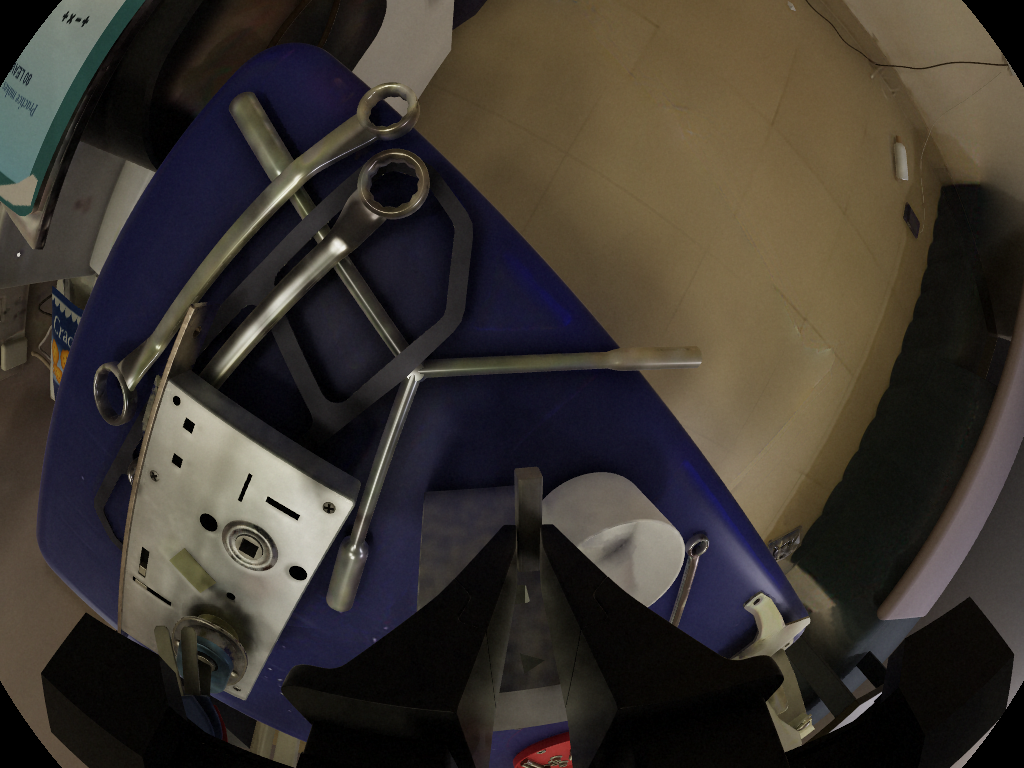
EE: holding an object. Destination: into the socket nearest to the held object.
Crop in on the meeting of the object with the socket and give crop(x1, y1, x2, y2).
crop(430, 460, 600, 630)
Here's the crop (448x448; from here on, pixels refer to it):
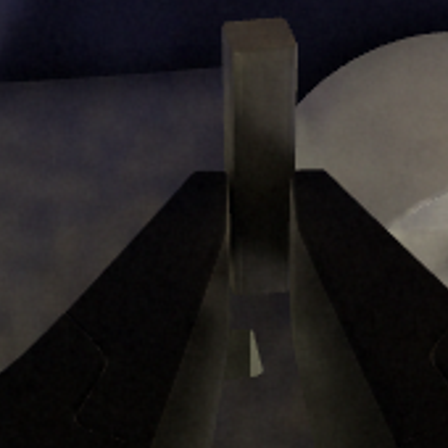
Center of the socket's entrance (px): [223, 355]
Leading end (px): [258, 277]
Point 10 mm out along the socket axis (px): [222, 300]
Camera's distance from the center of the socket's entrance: 14.1 cm
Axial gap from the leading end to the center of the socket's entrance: 13.8 mm
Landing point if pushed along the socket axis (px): [257, 354]
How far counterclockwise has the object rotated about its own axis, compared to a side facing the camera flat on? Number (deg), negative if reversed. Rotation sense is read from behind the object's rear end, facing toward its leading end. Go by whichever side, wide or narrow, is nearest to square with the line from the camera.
10
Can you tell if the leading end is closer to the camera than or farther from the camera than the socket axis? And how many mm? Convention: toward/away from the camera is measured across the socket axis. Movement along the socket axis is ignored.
0.1 mm farther
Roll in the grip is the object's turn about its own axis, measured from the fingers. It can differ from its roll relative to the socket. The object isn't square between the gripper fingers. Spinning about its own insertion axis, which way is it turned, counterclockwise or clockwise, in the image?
counterclockwise
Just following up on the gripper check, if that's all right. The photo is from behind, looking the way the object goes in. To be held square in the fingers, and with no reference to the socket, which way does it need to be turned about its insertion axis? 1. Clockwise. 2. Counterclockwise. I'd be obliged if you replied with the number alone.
1
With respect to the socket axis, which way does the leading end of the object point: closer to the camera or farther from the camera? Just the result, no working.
Closer
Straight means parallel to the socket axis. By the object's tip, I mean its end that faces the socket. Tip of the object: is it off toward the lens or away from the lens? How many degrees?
Toward the lens, 4°
